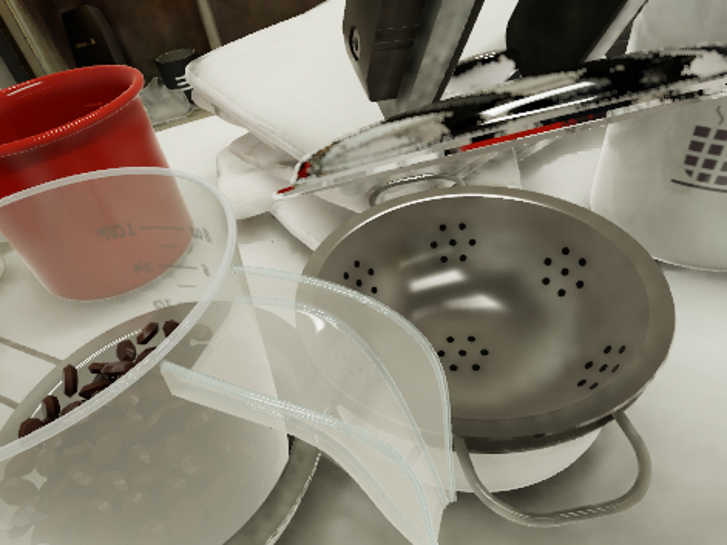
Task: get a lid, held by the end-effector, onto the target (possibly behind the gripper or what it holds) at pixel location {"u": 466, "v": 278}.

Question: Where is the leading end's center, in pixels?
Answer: (489, 150)
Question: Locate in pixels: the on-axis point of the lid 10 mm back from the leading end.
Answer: (482, 103)
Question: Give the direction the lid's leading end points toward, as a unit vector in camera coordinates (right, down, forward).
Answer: [0.22, 0.95, 0.21]
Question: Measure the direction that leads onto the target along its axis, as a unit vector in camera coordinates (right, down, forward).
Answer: [0.16, 0.72, 0.68]
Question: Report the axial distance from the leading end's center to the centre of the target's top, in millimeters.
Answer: 40.7
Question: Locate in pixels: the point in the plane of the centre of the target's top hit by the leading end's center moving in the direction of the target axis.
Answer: (479, 286)
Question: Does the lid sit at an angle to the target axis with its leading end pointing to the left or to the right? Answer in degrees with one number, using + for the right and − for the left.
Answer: +12
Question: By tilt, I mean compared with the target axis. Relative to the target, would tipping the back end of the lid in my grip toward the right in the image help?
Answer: Yes
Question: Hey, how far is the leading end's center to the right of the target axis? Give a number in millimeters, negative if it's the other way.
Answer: +3.6
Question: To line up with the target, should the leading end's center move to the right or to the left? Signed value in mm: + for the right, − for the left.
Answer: -3.6
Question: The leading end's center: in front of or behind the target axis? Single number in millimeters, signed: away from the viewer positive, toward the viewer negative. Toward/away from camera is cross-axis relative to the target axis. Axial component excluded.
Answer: -3.1
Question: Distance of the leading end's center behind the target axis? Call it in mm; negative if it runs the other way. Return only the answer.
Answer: -3.1
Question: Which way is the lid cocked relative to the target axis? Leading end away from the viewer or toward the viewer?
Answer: toward
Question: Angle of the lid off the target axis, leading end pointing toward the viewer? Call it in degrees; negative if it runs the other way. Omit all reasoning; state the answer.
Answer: +28
